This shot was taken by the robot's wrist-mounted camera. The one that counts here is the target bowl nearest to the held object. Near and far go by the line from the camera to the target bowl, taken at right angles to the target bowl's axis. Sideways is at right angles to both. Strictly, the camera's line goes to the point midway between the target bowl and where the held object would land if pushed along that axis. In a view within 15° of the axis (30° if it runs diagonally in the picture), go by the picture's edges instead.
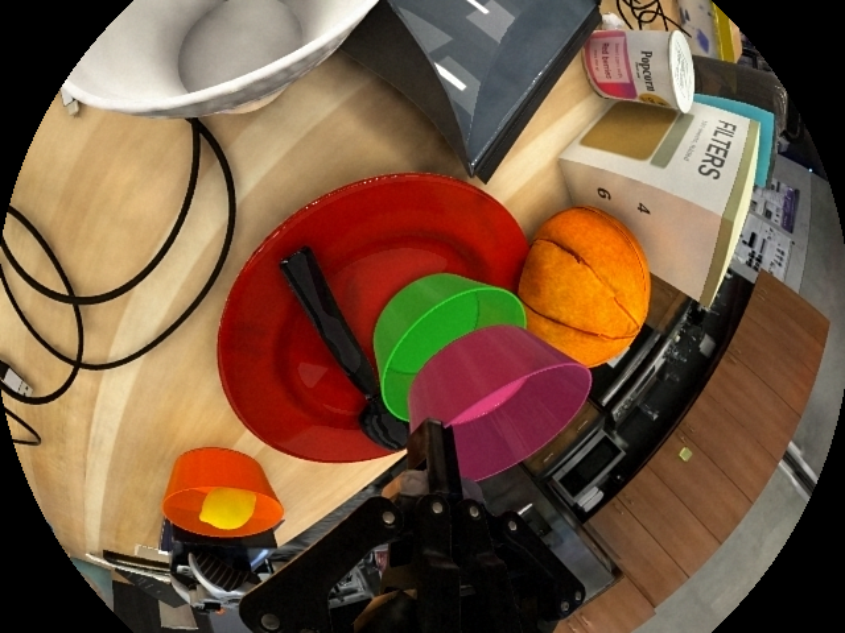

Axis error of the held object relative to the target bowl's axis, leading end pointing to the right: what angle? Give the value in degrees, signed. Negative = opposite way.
8.6
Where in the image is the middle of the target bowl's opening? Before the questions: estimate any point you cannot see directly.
[461, 364]
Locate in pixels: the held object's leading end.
[475, 379]
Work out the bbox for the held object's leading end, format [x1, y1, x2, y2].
[408, 323, 534, 422]
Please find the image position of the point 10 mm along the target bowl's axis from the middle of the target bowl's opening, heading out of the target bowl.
[469, 373]
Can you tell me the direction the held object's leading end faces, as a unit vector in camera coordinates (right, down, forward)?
[-0.32, -0.58, 0.75]
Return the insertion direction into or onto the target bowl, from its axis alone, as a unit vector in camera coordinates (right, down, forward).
[-0.47, -0.51, 0.72]
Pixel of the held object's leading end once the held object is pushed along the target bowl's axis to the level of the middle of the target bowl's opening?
[462, 365]
